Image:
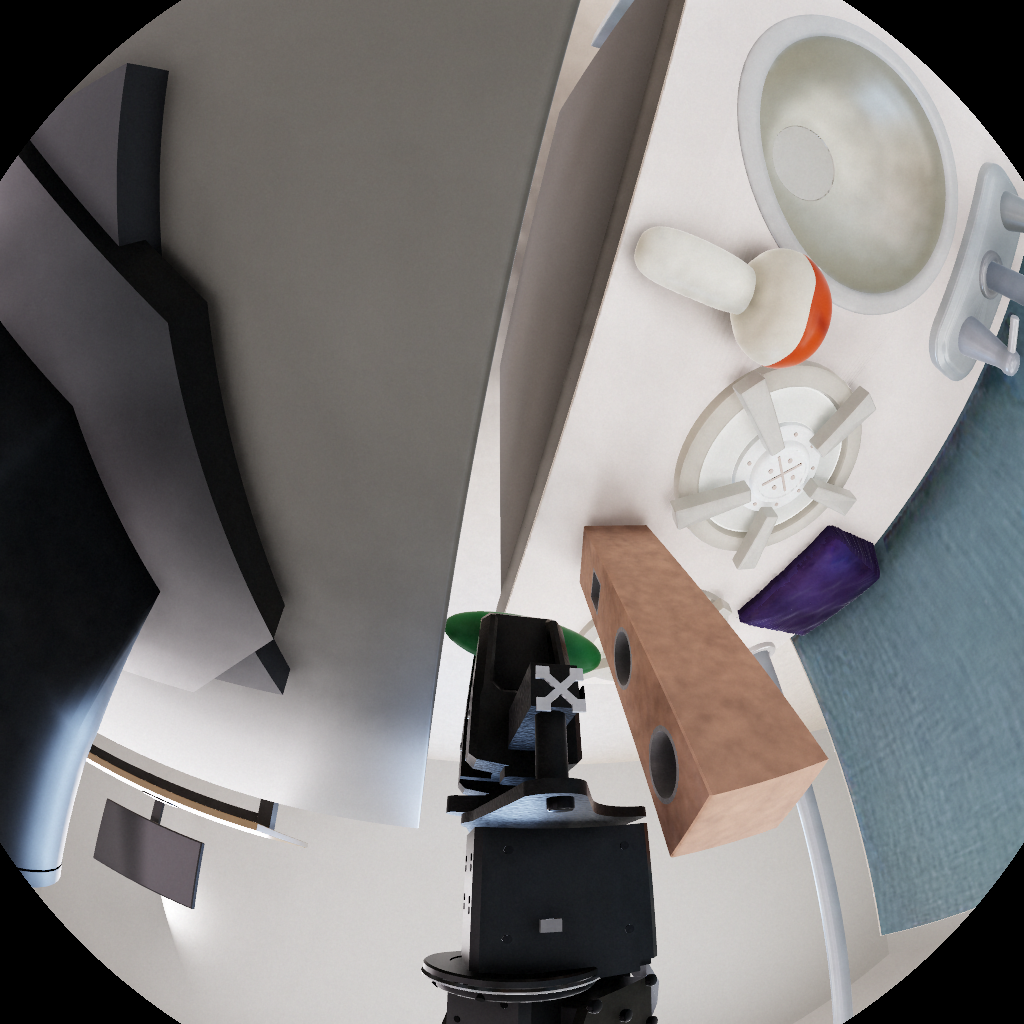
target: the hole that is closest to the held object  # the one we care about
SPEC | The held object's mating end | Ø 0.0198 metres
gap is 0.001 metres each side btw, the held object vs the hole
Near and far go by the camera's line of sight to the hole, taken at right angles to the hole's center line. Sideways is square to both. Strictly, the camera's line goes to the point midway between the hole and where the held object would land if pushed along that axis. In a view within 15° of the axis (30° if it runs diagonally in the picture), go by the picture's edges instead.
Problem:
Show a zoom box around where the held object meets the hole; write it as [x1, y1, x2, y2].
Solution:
[390, 520, 690, 820]
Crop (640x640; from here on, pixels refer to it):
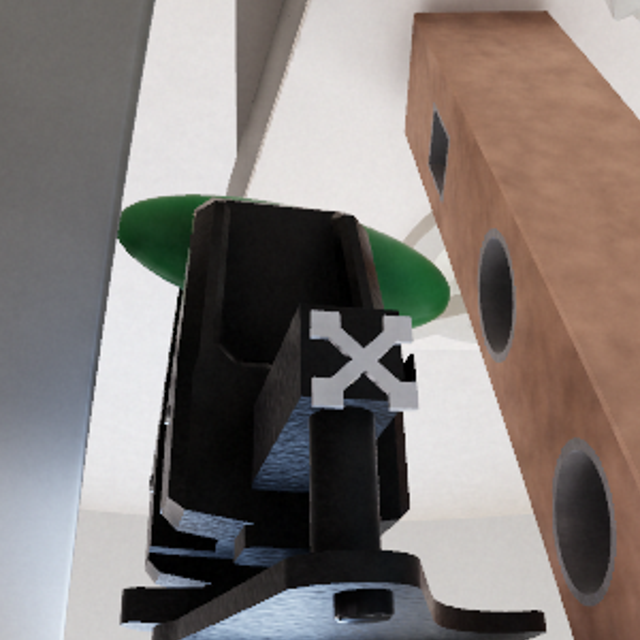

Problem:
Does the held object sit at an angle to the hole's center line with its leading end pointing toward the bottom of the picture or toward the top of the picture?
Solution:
Down

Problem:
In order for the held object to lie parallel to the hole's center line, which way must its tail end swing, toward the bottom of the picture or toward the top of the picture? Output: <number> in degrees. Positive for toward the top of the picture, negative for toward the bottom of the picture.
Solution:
-14.4

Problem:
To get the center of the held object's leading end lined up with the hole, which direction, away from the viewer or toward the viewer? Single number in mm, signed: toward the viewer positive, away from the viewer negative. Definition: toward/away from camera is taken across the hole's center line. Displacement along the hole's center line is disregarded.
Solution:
-12

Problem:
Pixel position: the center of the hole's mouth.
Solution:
[495, 295]

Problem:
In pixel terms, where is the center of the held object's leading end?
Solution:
[450, 299]

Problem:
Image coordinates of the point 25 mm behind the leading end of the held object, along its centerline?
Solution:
[308, 269]

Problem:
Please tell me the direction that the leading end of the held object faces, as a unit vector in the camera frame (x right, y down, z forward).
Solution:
[0.97, 0.25, 0.00]

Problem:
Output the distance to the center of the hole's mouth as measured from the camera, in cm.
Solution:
17.0 cm

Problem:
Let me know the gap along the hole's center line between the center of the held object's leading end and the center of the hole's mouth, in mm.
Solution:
11

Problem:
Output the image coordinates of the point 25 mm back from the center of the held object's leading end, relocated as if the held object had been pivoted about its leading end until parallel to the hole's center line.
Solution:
[303, 306]

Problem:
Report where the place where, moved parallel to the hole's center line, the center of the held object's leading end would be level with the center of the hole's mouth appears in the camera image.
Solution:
[514, 295]

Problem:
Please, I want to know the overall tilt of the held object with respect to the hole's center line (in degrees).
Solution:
14.8
